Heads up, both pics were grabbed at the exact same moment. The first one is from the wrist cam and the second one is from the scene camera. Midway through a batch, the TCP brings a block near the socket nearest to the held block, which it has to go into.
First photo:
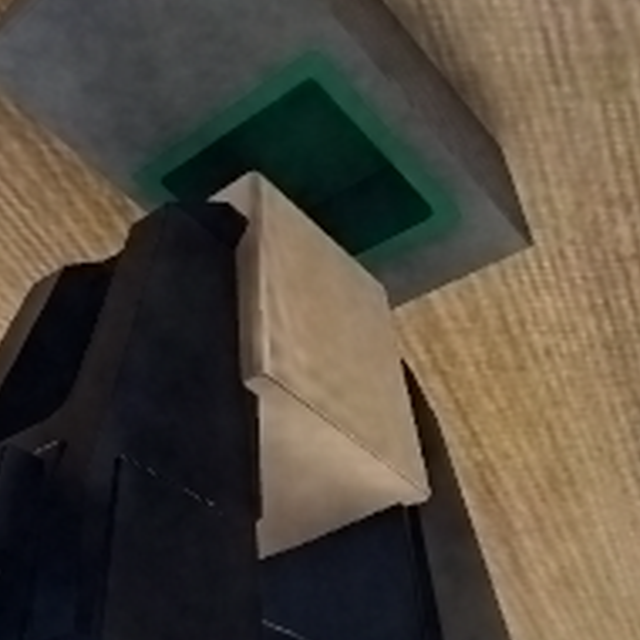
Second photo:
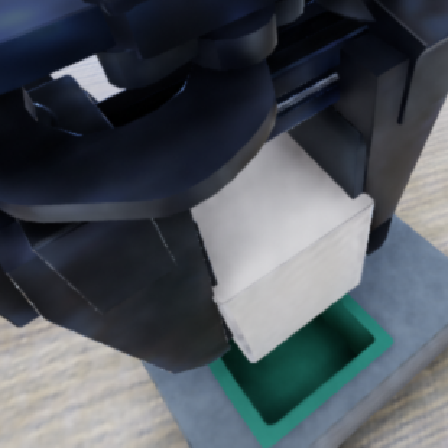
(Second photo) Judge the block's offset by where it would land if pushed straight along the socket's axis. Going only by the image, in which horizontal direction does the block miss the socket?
Leftward

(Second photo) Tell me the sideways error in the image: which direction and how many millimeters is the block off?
Left, 2 mm

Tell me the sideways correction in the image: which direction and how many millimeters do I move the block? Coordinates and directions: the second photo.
Right, 2 mm

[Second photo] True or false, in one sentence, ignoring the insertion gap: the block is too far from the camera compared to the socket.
True, it is too far from the camera.

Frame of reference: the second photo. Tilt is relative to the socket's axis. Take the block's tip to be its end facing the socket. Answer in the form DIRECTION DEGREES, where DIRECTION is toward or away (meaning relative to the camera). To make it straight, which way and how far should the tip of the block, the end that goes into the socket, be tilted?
toward 5

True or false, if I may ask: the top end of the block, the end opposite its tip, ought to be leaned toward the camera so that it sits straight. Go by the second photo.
False

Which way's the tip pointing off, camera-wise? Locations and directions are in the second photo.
Away from the camera.
